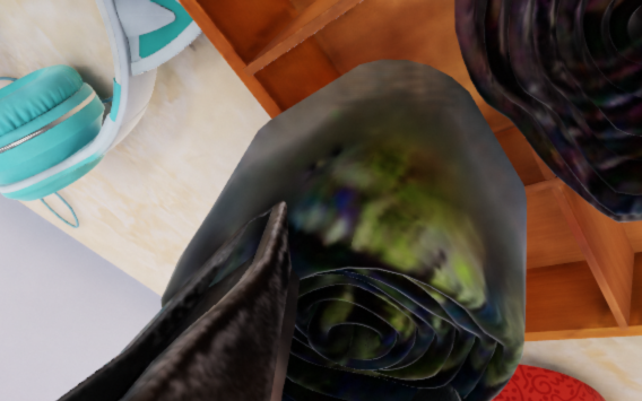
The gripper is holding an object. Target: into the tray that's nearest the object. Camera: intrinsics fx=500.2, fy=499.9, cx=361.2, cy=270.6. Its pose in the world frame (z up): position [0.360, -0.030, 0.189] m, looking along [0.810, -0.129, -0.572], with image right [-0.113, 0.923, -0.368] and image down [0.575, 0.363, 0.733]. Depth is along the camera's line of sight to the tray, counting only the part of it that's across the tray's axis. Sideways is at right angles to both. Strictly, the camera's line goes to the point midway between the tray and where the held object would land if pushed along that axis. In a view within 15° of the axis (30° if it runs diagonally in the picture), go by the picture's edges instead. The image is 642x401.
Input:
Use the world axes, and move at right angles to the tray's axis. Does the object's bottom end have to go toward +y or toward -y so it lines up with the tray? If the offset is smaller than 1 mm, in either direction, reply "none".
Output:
-y
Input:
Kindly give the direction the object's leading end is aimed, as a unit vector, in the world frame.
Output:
[0.04, -0.16, -0.99]
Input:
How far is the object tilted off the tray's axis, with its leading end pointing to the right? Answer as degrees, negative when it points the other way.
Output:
-9
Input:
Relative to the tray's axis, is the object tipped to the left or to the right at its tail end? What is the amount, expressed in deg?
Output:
right, 9 deg
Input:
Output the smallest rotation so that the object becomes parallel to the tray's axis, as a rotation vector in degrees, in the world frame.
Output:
[9, 2, 0]
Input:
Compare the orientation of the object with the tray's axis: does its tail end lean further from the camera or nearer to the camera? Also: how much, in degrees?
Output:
nearer, 4 deg
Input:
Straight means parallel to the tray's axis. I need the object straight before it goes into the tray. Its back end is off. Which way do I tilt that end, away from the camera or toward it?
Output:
Away from the camera.
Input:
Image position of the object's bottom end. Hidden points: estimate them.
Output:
[386, 192]
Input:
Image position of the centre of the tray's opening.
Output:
[393, 125]
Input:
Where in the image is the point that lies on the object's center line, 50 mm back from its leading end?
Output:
[352, 318]
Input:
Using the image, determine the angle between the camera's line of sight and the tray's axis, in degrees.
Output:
39 deg
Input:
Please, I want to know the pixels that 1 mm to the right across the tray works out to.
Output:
2.8
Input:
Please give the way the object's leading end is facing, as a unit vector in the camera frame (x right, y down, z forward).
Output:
[0.21, -0.76, 0.62]
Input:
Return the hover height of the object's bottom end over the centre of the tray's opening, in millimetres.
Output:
32.4 mm
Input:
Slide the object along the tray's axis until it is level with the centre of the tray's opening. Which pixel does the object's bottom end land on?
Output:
[417, 134]
